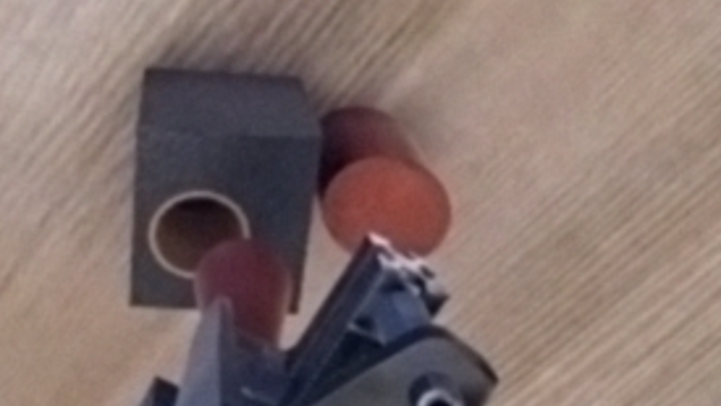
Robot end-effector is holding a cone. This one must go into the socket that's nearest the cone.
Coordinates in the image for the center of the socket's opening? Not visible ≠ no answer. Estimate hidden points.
(199, 236)

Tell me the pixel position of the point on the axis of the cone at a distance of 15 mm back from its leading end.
(243, 309)

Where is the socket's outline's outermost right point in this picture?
(243, 232)

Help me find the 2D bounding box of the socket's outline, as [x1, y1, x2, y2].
[154, 196, 243, 273]

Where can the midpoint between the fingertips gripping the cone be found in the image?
(223, 371)

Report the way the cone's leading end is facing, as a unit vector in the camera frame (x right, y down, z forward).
[0.04, -0.23, 0.97]

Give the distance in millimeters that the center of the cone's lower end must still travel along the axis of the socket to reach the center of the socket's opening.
28.6 mm

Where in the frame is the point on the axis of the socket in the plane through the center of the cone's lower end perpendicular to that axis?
(200, 293)

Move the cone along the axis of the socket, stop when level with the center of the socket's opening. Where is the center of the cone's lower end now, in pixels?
(236, 227)

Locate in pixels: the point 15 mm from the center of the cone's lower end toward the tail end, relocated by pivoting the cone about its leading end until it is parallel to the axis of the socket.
(246, 319)

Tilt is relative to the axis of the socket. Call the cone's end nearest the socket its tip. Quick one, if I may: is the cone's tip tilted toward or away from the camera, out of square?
Away
